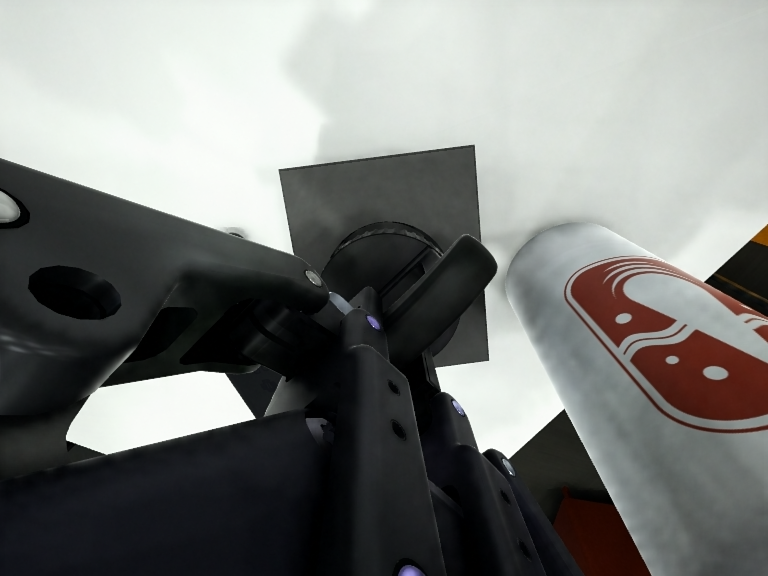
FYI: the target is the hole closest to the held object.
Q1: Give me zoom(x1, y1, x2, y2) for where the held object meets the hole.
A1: zoom(240, 110, 510, 380)
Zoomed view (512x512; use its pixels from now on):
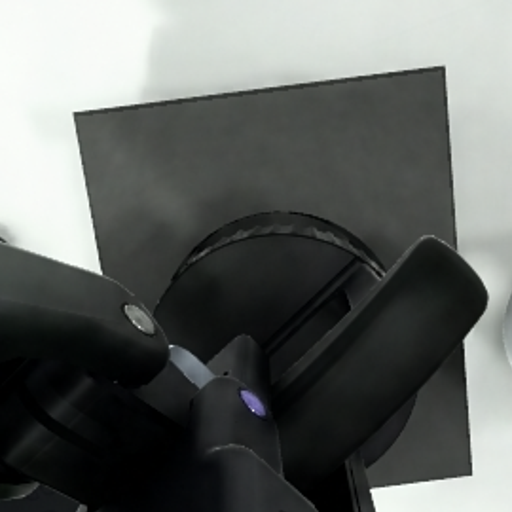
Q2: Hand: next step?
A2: Tilt the held object's tail end 5 deg right and 7 deg up in the image, pivoting on its leading end. Then push it straight in.
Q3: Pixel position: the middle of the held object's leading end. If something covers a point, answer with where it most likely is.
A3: [283, 345]
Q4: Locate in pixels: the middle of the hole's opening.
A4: [281, 335]
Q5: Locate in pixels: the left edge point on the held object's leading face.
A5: [162, 343]
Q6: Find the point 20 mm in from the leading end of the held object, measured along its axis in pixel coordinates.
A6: [280, 370]
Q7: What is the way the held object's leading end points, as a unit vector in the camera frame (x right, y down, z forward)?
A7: [0.05, -0.30, 0.95]
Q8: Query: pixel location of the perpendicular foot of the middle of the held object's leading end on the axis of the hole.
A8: [283, 342]
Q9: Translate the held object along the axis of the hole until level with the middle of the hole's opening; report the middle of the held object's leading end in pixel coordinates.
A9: [281, 338]
